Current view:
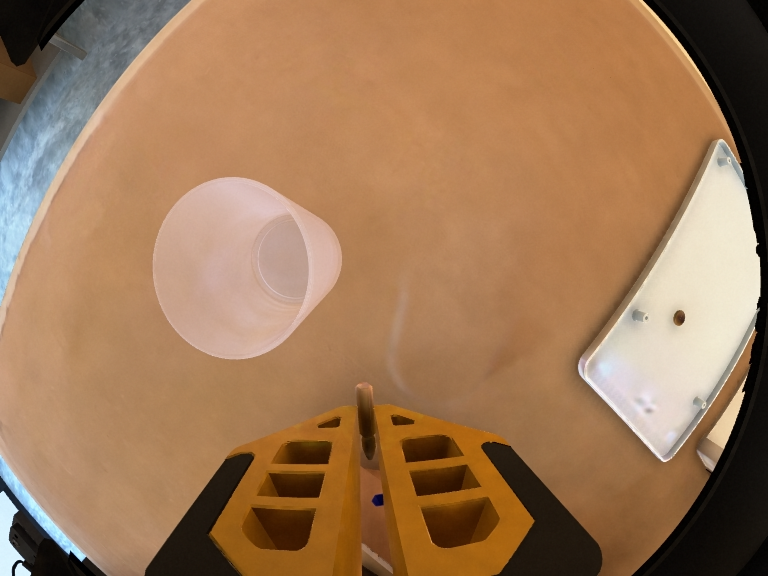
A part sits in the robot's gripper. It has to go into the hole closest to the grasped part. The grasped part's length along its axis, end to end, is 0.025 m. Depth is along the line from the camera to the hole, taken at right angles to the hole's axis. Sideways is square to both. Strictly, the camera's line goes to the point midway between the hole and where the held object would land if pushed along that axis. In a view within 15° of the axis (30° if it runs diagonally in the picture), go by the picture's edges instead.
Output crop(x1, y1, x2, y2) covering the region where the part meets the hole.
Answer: crop(280, 320, 500, 540)
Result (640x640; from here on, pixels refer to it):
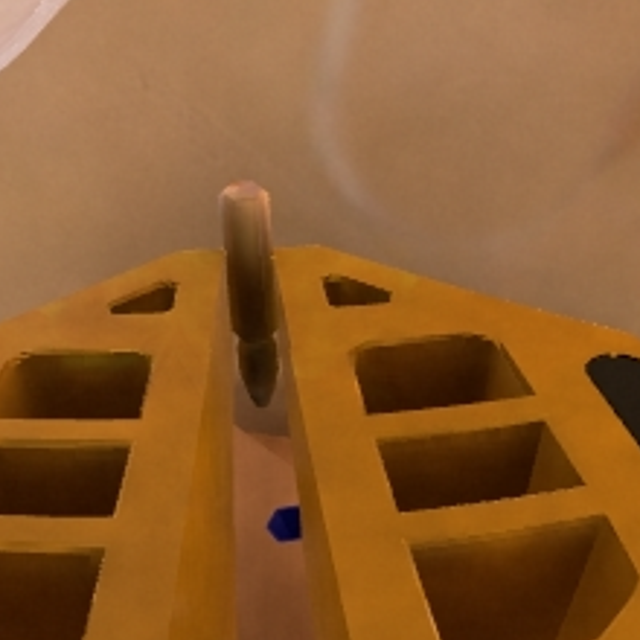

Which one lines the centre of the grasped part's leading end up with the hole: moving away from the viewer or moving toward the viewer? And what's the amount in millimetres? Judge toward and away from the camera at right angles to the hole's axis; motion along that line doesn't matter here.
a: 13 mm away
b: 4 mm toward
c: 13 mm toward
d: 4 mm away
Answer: d

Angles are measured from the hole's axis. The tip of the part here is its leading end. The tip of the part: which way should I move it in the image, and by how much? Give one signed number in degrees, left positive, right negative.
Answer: -13°

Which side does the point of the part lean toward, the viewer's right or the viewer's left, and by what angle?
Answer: The viewer's left, 13°

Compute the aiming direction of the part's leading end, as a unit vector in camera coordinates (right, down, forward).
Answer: [0.05, 0.97, 0.24]

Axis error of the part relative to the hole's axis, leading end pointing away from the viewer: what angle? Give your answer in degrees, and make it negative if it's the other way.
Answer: -11

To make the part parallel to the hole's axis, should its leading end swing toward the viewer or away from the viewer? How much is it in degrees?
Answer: 11° away

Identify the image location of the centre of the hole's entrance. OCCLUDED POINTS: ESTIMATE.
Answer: [289, 523]

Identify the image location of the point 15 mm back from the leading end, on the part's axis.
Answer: [250, 283]

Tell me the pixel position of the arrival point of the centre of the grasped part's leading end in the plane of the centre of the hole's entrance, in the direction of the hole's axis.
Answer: [323, 538]

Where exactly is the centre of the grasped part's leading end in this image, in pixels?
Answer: [262, 402]
